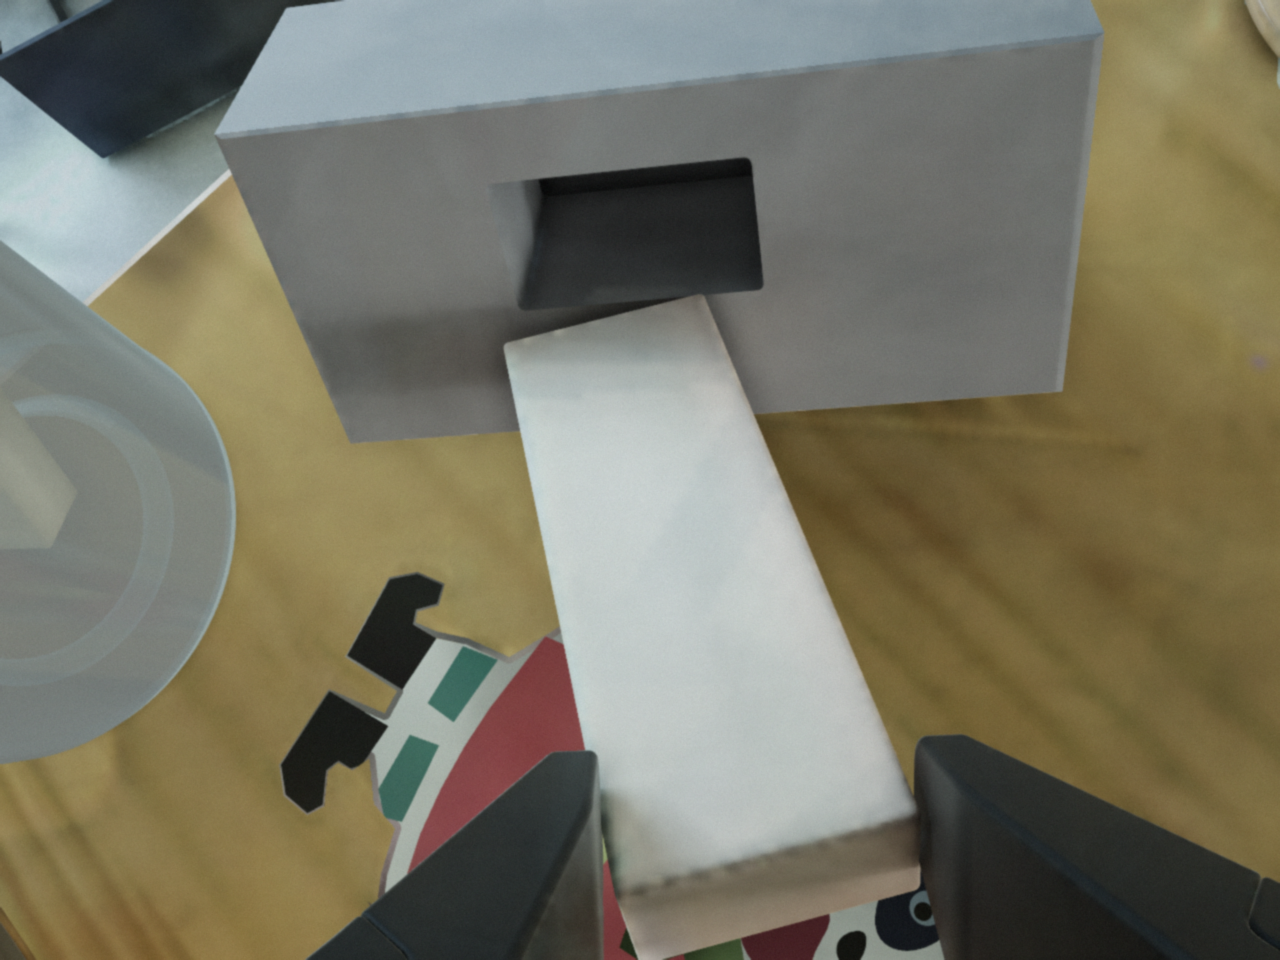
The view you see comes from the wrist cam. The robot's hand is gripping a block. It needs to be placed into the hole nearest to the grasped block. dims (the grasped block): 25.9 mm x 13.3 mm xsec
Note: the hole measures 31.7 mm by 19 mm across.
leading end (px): [611, 356]
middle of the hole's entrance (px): [628, 238]
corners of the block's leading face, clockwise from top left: [501, 341], [703, 290], [714, 371], [525, 419]
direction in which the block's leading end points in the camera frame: [-0.20, -0.67, 0.71]
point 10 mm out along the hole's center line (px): [622, 288]
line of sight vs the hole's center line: 35 deg
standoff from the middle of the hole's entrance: 4.6 mm
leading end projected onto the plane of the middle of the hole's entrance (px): [614, 334]
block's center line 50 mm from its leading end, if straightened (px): [575, 678]
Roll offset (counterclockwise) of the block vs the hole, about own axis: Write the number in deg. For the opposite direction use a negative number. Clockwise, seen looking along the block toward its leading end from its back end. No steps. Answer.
0
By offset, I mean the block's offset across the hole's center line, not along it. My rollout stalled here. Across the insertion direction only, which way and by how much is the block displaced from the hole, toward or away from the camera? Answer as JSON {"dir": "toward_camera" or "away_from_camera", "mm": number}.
{"dir": "away_from_camera", "mm": 15.2}
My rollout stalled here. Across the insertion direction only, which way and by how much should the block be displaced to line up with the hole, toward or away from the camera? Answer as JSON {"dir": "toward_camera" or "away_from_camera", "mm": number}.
{"dir": "toward_camera", "mm": 15.2}
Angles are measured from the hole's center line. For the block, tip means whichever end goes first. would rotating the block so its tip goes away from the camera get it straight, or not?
no
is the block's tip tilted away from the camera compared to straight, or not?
yes
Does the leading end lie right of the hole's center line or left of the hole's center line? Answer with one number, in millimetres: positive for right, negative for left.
-0.4
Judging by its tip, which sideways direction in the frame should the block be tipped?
Right
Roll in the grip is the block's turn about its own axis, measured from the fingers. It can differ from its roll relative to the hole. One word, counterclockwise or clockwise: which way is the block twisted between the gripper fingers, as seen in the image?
counterclockwise
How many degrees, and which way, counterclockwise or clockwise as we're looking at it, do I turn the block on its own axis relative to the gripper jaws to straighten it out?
8 degrees clockwise
